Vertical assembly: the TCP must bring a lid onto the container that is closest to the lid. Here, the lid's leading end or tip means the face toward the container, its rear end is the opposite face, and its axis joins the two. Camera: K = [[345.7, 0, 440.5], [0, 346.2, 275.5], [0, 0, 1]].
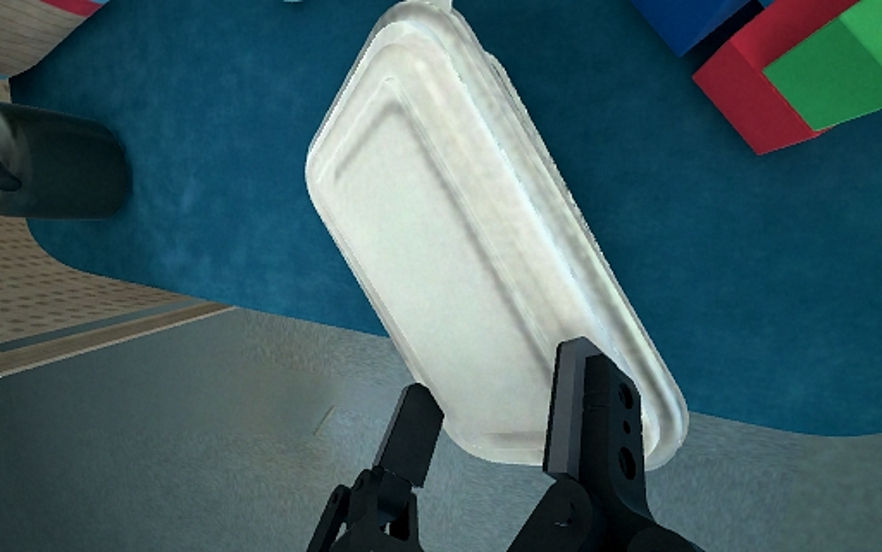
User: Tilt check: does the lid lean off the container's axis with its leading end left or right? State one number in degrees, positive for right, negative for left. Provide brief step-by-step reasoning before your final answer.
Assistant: Leading end at (456, 274)
20 mm back along its center line: (428, 291)
If it were straight, that would be at (444, 281)
The difference has a component of 17.6 px left
At about 2.34 px/mm, that's 17.6 / 2.34 = 7.5 mm
Its rear end leans asin(7.5 / 20) = 22° that way, so its leading end points right
Final answer: 22
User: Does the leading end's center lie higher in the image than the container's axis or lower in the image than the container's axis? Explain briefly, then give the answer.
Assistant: Leading end at (456, 274), container at (470, 249)
Gap along the axis ≈ 29.0 mm
Pushed straight on, it lands at (469, 267)
Its miss has a component of 17.7 px down in the image
Scale that way ≈ 1.87 px/mm
Offset = 17.7 / 1.87 = 9.5 mm
Final answer: Lower
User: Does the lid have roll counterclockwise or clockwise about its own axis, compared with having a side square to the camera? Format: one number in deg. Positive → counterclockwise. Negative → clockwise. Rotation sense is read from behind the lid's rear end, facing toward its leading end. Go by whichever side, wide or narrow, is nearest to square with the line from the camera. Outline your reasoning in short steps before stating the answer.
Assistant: Across its leading end, its midline runs from (352, 88) to (558, 457)
Square to the camera, that would run from (347, 95) to (568, 457)
So it's rolled about 3° clockwise
Final answer: -3
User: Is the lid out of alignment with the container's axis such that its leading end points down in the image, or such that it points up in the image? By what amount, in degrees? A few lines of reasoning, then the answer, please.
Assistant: Leading end at (456, 274)
20 mm back along its center line: (428, 291)
If it were straight, that would be at (444, 281)
The difference has a component of 11.9 px down in the image
At about 2.41 px/mm, that's 11.9 / 2.41 = 4.9 mm
Its rear end leans asin(4.9 / 20) = 14° that way, so its leading end points up in the image
Final answer: 14° up
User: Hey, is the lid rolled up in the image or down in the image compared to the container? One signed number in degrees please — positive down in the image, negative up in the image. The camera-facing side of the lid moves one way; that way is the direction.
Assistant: 0
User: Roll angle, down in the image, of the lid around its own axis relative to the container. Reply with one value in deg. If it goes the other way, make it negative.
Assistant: 0
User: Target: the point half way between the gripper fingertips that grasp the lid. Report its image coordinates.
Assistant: (492, 370)
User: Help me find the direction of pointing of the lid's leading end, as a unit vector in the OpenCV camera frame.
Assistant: [0.62, -0.36, 0.70]
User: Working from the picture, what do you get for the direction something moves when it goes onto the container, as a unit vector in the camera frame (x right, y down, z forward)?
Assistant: [0.29, -0.14, 0.95]
